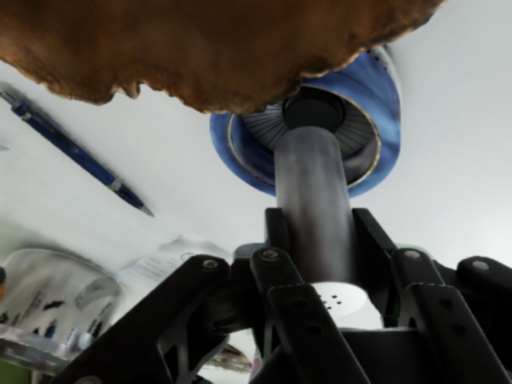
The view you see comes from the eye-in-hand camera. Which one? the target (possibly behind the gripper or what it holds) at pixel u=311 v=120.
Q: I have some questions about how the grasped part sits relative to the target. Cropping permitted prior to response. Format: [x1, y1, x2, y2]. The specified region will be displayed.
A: [140, 30, 450, 340]
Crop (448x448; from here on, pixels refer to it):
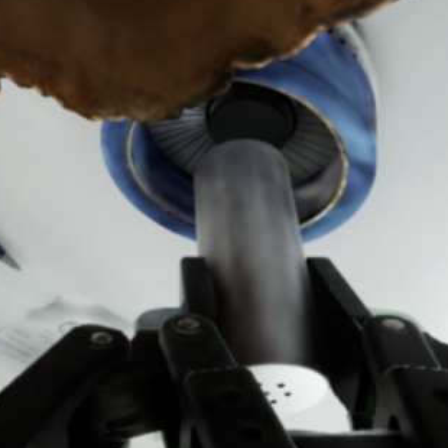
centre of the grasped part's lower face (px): [240, 174]
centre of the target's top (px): [248, 131]
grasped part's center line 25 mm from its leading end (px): [247, 231]
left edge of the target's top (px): [206, 124]
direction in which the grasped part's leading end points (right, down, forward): [0.00, -0.76, 0.64]
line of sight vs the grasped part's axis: 45 degrees
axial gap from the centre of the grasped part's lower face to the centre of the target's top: 20 mm
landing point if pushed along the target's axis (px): [248, 134]
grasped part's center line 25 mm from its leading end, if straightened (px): [229, 232]

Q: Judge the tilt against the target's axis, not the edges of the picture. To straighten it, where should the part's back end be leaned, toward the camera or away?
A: It should be leaned away from the camera.

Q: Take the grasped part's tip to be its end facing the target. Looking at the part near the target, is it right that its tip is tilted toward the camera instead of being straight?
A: No

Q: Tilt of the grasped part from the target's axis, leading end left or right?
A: left

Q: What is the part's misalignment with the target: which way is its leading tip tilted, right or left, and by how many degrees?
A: Left, 12 degrees

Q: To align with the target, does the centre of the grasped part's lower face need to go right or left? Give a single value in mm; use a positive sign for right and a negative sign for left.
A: 0

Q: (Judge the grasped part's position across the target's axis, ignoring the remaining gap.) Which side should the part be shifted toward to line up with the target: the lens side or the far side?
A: the lens side
